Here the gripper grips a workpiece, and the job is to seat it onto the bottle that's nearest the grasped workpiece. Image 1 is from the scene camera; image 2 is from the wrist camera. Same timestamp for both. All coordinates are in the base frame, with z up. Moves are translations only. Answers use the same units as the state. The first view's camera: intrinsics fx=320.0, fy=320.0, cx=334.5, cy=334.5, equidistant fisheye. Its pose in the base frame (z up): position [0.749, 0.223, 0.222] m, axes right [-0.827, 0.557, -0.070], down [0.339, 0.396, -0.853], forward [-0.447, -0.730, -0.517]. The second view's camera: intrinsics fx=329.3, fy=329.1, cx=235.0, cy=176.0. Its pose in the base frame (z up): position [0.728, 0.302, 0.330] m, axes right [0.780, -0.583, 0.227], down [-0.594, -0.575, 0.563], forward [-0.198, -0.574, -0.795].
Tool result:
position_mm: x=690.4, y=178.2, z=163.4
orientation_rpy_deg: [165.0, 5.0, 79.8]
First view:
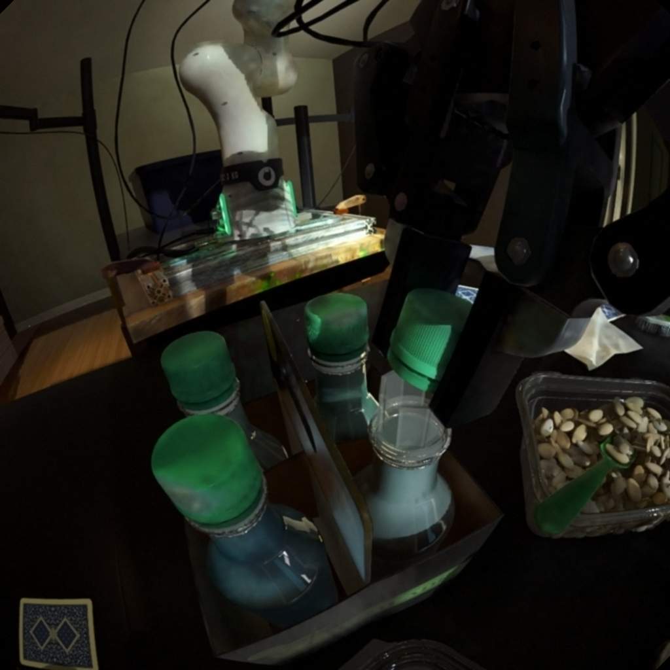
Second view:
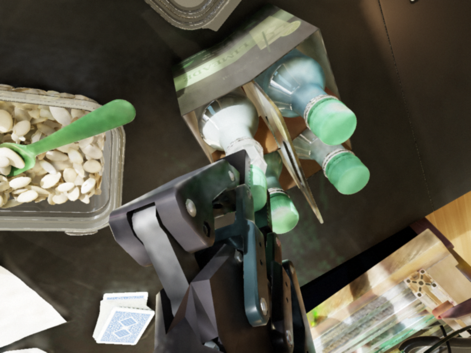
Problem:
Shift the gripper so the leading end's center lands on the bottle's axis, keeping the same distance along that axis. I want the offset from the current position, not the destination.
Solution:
x=5.9, y=0.7, z=0.0
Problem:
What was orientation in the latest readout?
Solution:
[165.0, 5.0, 79.8]
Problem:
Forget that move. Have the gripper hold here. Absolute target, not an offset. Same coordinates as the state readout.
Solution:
x=690.4, y=178.2, z=163.4
